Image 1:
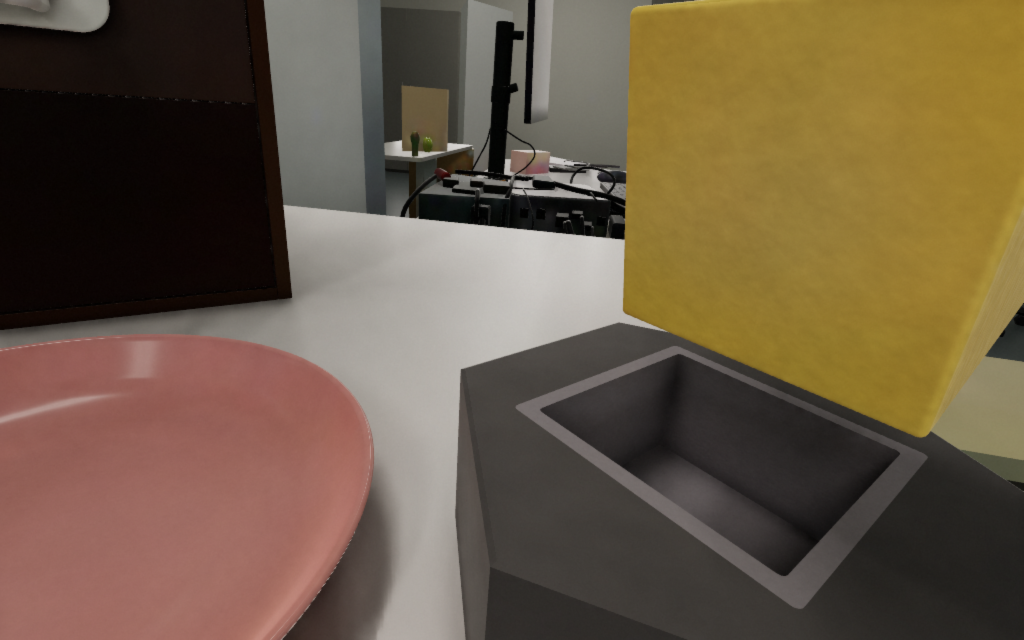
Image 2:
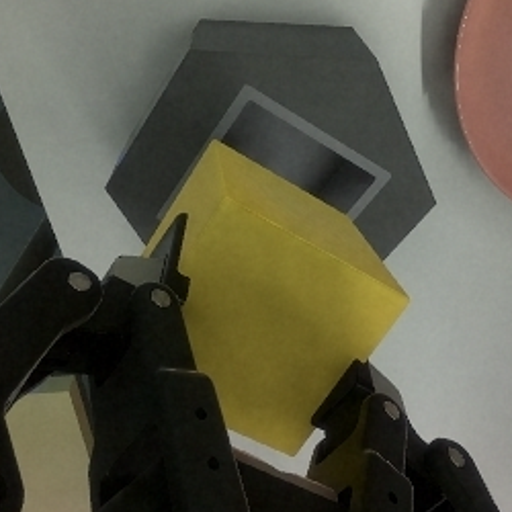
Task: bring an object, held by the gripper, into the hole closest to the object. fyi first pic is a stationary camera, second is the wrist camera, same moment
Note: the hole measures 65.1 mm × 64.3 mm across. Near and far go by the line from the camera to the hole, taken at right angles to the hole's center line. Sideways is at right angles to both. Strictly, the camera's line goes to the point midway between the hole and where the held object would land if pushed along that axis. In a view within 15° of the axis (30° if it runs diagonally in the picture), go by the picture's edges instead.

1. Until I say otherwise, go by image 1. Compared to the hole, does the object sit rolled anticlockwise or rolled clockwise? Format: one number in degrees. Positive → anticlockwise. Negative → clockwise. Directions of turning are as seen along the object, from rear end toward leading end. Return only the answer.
0
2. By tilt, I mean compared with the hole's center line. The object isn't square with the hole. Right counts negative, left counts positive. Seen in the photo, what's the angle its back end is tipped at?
4°
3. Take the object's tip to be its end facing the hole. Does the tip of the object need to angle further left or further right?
Further left
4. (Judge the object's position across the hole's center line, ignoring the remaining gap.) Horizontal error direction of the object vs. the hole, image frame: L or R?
R
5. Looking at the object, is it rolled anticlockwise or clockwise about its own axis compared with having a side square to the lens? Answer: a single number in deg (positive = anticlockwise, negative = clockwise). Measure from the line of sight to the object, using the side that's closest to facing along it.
-19
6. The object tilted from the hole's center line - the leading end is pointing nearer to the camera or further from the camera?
Further
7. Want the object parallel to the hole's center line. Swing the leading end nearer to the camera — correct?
Yes
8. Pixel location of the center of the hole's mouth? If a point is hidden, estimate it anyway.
[715, 430]
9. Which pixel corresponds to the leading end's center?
[812, 309]
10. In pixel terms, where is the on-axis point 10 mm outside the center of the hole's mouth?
[724, 396]
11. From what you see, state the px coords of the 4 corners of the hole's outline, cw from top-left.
[537, 409], [679, 353], [901, 452], [784, 578]
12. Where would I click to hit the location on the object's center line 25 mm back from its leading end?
[837, 200]
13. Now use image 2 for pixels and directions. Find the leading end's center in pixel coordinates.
[240, 243]
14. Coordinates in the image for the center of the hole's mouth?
[271, 196]
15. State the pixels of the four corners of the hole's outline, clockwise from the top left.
[249, 98], [377, 177], [290, 279], [169, 215]
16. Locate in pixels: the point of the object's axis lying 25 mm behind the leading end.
[248, 274]
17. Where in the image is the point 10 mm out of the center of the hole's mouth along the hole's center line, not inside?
[272, 208]
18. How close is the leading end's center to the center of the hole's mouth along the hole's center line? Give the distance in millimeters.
36.0 mm
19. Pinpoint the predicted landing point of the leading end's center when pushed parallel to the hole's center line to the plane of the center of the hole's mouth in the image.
[241, 195]
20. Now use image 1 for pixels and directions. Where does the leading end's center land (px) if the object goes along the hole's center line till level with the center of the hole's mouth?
[770, 444]
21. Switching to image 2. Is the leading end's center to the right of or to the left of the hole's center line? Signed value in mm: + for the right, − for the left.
-13.0
